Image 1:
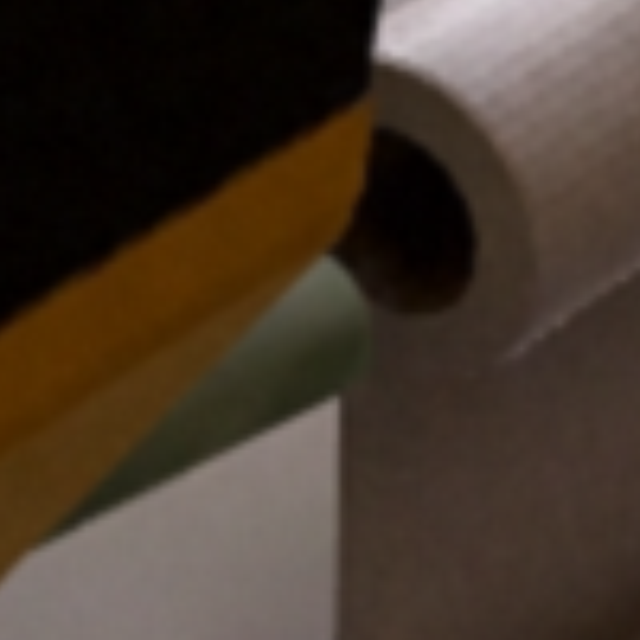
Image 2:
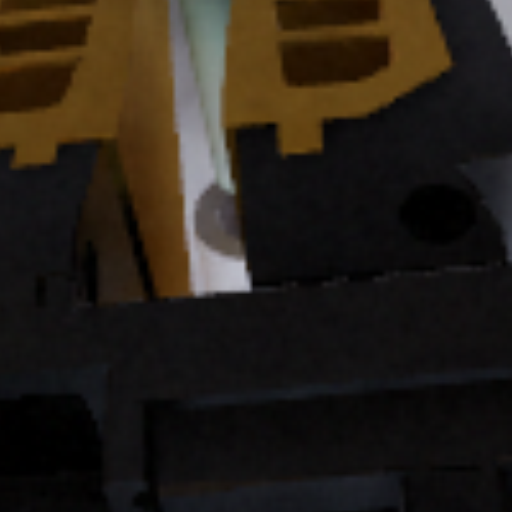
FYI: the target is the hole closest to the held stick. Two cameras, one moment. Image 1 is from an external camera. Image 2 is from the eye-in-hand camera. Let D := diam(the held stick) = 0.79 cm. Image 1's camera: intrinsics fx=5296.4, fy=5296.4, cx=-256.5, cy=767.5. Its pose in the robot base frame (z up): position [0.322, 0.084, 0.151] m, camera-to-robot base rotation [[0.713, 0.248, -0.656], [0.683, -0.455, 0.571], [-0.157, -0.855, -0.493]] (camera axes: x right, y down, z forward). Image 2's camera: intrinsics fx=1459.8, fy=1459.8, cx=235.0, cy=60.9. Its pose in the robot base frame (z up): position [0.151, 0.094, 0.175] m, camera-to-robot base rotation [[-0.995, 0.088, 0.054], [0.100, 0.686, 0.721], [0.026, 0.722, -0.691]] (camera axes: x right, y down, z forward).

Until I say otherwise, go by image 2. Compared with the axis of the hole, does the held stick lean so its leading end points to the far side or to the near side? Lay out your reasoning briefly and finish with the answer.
Leading end at [241, 170]
30 mm back along its center line: [219, 48]
If it were straight, that would be at [219, 30]
The difference has a component of 17.2 px to the near side
At about 5.28 px/mm, that's 17.2 / 5.28 = 3.3 mm
Its rear end leans asin(3.3 / 30) = 6° that way, so its leading end points to the far side
Answer: Far side
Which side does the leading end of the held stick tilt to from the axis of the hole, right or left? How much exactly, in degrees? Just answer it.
1° right
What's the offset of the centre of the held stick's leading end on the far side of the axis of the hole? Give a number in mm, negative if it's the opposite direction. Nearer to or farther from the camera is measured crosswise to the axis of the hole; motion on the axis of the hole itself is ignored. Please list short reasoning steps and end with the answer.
Image 2: leading end at [241, 170], hole at [250, 212]
Image 1: leading end at [309, 321], hole at [393, 221]
Let g be the gap along the axis, d the offset away from image 2's camera, and s the offset to the right in image 2
s ≈ -0.5 mm
In image 2 it looks 6.4 mm out along the axis: 0.61 g + 0.79 d = 6.4
In image 1 it looks 1.9 mm across the axis (down is positive): 0.86 d - 0.51 s = 1.9
Solving: g = 8.0 mm, d = 1.9 mm
Answer: +1.9
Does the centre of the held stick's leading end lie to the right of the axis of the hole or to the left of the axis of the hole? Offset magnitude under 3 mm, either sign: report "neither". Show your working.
Leading end at [241, 170], hole at [250, 212]
Gap along the axis ≈ 7.9 mm
Pushed straight in, it lands at [246, 203]
Its miss has a component of 3.0 px left
Scale that way ≈ 6.52 px/mm
Offset = 3.0 / 6.52 = 0.5 mm
Answer: neither
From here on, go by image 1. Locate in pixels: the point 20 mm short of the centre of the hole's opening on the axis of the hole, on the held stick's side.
[138, 385]
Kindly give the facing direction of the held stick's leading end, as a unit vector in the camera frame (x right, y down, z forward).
[0.69, -0.36, 0.62]
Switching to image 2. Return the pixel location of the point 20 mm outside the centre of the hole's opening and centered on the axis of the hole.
[237, 127]
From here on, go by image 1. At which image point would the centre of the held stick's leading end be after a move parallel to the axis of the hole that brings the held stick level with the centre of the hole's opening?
[407, 257]
